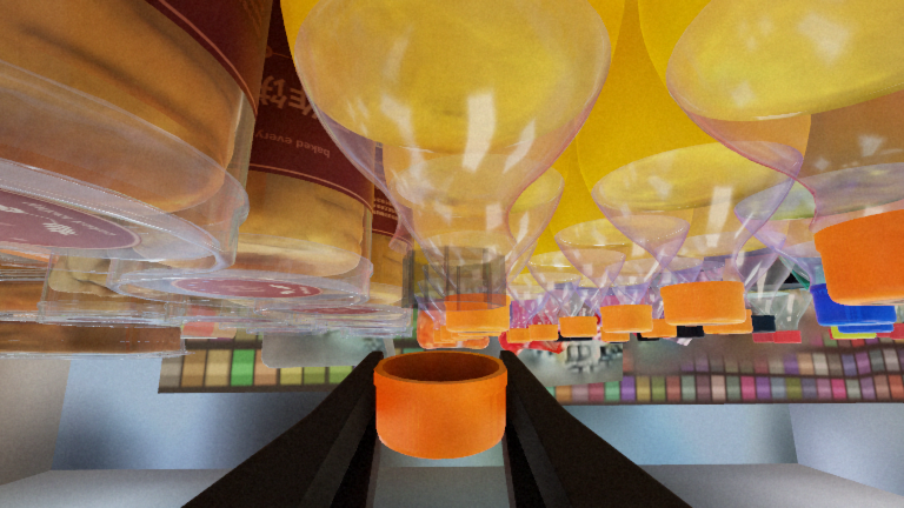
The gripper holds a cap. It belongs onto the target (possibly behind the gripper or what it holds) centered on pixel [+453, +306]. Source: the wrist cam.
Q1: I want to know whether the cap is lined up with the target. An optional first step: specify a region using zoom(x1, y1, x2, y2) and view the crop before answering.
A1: zoom(310, 230, 540, 460)
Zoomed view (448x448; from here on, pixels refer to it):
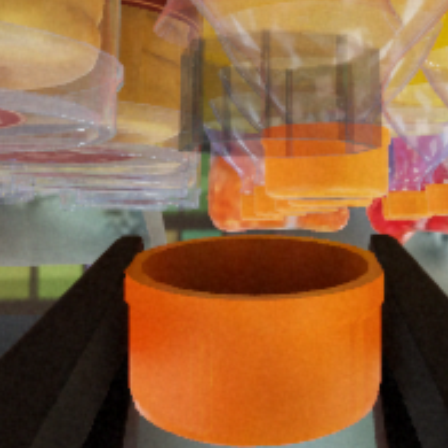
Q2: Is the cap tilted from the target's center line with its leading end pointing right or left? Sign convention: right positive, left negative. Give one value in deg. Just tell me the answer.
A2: 0
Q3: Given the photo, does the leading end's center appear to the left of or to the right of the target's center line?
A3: left
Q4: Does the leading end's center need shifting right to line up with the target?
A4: yes
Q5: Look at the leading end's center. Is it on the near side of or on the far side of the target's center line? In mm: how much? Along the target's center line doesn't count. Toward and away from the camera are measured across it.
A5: Unclear from this view: somewhere between 5.0 mm to the near side and 8.0 mm to the far side. I'd look again from closer, or from another side.
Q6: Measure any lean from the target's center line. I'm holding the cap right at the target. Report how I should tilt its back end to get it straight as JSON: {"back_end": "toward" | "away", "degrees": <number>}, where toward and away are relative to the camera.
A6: {"back_end": "toward", "degrees": 12}
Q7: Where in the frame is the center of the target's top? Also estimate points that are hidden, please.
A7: [279, 148]
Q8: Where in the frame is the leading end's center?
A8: [255, 262]
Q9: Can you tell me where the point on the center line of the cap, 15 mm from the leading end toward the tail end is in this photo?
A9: [255, 386]
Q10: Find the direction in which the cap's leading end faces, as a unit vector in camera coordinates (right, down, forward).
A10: [0.00, -1.00, 0.01]
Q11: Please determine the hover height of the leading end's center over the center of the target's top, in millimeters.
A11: 14.0 mm
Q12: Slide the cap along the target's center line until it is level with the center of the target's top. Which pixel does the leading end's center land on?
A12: [256, 147]
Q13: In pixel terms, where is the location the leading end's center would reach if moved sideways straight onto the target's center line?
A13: [279, 262]
